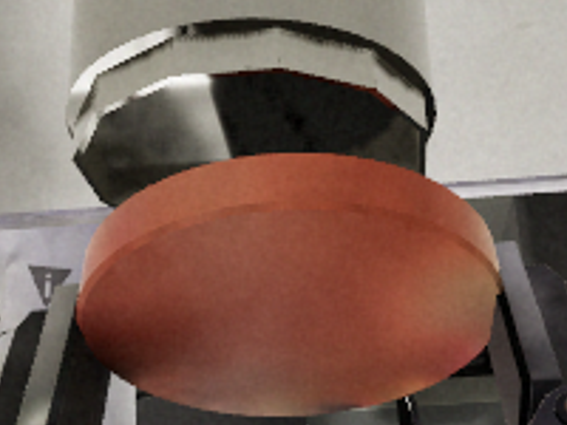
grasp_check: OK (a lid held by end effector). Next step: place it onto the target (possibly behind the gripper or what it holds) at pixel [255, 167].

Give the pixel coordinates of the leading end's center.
(292, 281)
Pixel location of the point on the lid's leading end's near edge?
(291, 152)
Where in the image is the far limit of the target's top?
(259, 239)
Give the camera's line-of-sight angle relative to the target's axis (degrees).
62°
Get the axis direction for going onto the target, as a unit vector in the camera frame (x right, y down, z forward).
[-0.06, -0.92, 0.39]
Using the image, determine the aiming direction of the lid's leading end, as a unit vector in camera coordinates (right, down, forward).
[-0.06, -0.83, 0.55]
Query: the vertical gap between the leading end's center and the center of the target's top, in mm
24.4 mm
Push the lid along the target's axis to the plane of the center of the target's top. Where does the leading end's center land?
(287, 166)
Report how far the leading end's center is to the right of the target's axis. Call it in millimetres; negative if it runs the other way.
6.4
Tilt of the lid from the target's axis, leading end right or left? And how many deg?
0°
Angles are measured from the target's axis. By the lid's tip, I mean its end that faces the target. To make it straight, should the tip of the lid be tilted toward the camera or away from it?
The tip should be tilted 10° toward the camera.
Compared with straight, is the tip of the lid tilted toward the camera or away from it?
The tip is tilted 10° away from the camera.
